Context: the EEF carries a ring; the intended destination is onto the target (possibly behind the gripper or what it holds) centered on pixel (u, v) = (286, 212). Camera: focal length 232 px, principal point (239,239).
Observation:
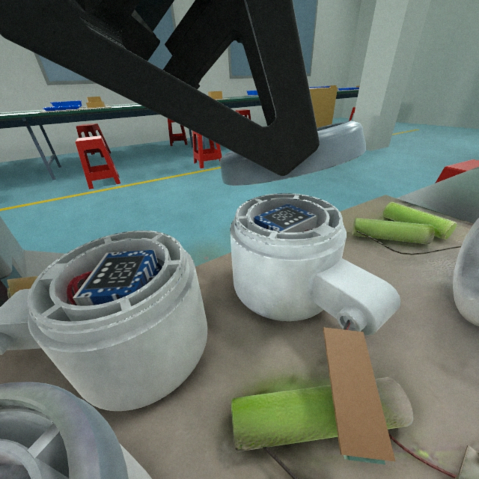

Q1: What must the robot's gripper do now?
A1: Swing the ring's tail end 13° right and 8° to the near side, pivoting on its leading end. Then guide it straight on.
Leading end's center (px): (288,165)
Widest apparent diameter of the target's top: 107 px
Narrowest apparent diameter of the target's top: 48 px
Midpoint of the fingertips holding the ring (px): (289,157)
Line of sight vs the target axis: 64°
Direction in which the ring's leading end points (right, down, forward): [0.24, 0.89, 0.38]
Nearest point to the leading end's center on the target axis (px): (290,165)
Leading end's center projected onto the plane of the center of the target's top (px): (285,212)
